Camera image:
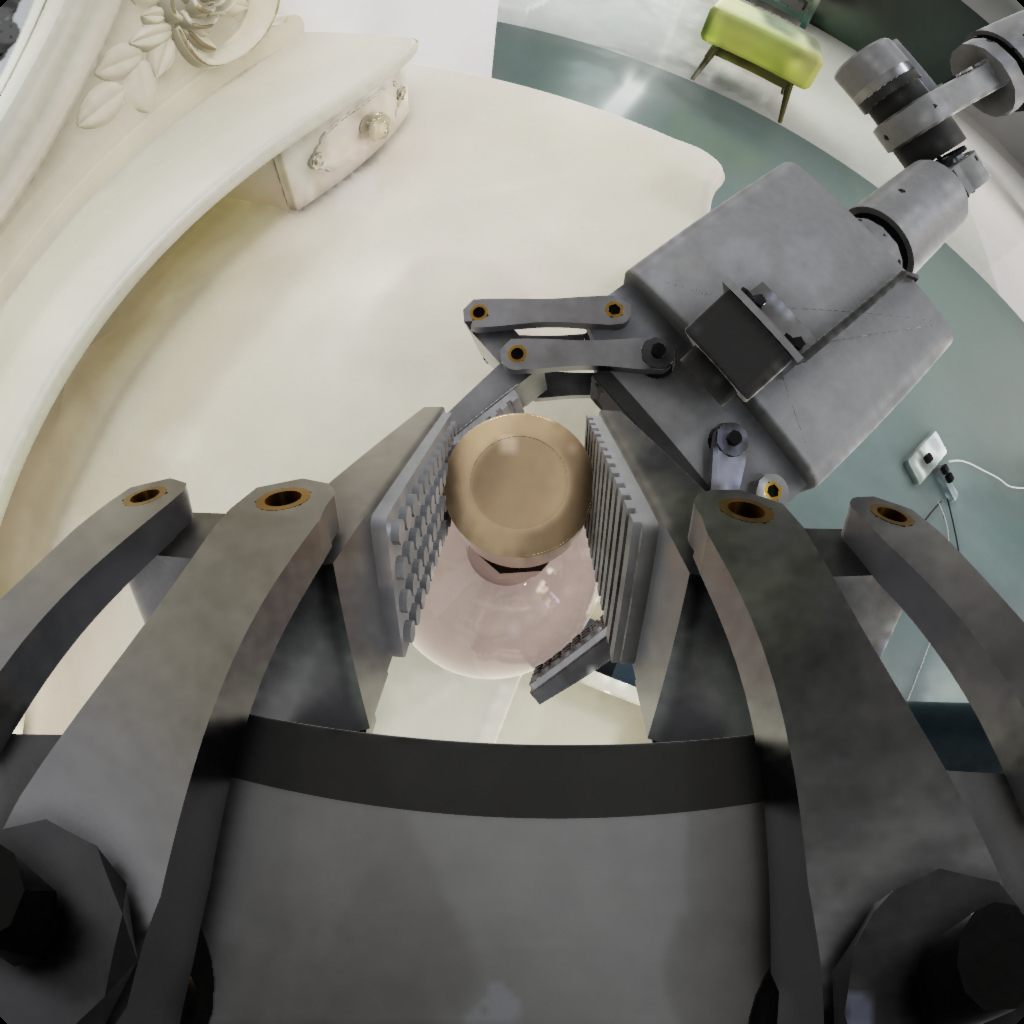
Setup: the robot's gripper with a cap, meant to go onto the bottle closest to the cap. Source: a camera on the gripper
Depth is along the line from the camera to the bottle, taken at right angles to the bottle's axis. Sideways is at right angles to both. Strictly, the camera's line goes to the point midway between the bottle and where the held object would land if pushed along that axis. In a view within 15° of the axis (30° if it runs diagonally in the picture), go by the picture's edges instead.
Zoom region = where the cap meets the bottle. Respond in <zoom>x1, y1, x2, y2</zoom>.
<zoom>440, 420, 640, 620</zoom>
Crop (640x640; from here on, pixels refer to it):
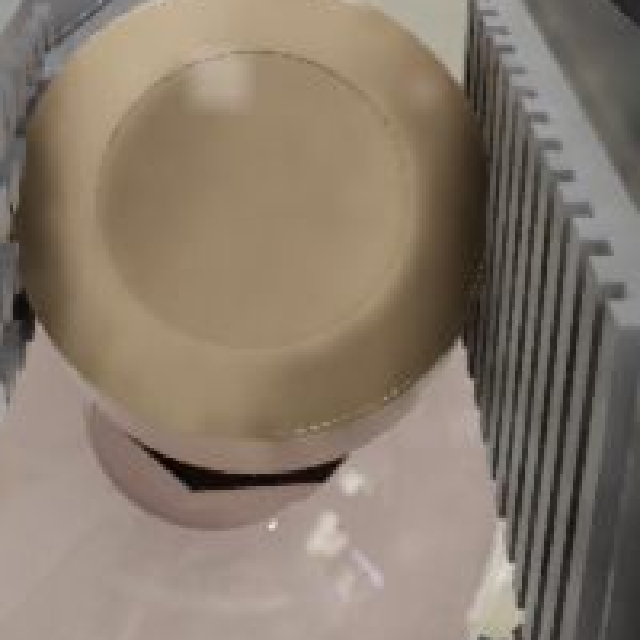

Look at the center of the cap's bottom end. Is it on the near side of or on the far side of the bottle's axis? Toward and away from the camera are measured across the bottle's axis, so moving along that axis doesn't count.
far side

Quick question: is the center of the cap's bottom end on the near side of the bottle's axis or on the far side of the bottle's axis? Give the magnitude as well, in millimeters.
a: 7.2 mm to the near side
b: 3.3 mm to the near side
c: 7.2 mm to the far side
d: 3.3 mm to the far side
d

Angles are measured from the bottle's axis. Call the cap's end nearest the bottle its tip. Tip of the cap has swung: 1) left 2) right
2

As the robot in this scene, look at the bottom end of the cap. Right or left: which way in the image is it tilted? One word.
right

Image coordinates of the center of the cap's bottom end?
[255, 260]

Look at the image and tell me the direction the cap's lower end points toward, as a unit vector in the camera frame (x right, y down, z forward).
[0.03, 0.24, 0.97]

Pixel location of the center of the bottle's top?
[247, 329]

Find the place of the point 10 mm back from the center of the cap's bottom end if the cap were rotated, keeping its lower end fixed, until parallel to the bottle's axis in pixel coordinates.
[274, 216]

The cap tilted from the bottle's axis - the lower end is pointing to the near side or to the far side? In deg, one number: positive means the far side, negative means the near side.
4

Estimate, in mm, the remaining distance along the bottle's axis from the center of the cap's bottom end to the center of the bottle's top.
Can't tell exactly when looking along the axis: about 0 to 7 mm. A side view would help.

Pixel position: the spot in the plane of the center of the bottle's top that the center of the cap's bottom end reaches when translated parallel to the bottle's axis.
[247, 280]

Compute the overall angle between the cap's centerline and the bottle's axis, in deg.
7°
